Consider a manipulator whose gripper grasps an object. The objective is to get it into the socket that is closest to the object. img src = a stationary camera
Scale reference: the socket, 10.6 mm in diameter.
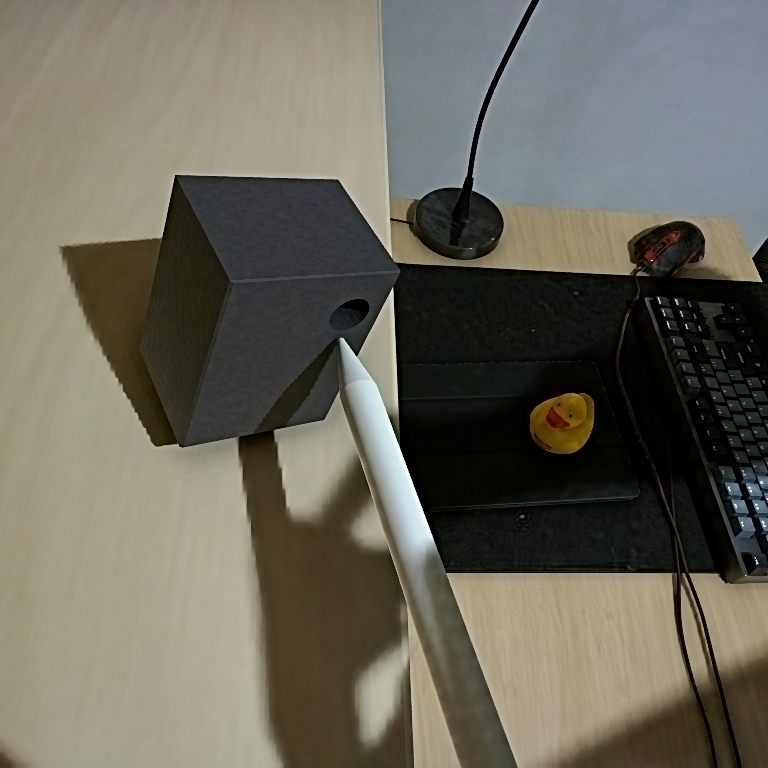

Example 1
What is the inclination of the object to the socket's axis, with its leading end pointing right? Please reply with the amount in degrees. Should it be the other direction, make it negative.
8
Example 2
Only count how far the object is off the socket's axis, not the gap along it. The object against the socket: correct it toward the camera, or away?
toward the camera
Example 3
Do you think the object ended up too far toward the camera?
No
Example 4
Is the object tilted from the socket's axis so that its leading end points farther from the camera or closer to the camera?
farther
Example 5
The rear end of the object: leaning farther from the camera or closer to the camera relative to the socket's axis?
closer
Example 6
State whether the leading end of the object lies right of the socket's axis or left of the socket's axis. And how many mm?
left, 4.9 mm
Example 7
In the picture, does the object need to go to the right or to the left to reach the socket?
It needs to go to the right.
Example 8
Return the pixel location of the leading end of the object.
(340,339)
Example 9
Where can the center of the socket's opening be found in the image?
(349,315)
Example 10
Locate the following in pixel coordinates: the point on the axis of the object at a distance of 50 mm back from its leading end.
(402,517)
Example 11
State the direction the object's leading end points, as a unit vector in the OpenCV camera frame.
[-0.29, -0.75, 0.59]
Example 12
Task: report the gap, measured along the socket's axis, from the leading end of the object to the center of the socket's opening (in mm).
1.0 mm
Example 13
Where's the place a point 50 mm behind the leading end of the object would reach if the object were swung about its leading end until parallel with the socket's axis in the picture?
(442,512)
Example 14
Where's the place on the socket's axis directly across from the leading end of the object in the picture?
(351,318)
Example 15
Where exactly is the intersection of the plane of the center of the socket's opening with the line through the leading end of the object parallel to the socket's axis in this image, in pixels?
(338,335)
